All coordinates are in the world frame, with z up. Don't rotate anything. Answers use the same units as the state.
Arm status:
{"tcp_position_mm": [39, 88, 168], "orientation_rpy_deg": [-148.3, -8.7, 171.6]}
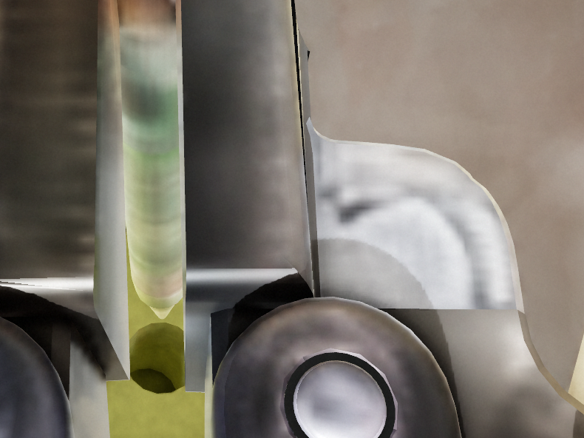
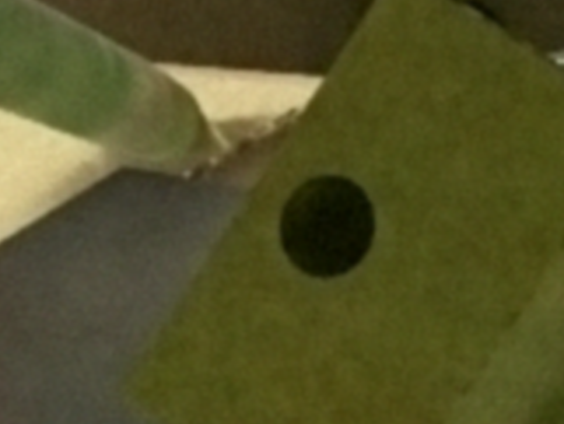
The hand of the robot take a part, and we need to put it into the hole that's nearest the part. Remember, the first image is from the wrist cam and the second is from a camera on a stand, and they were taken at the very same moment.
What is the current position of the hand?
[39, 88, 168]
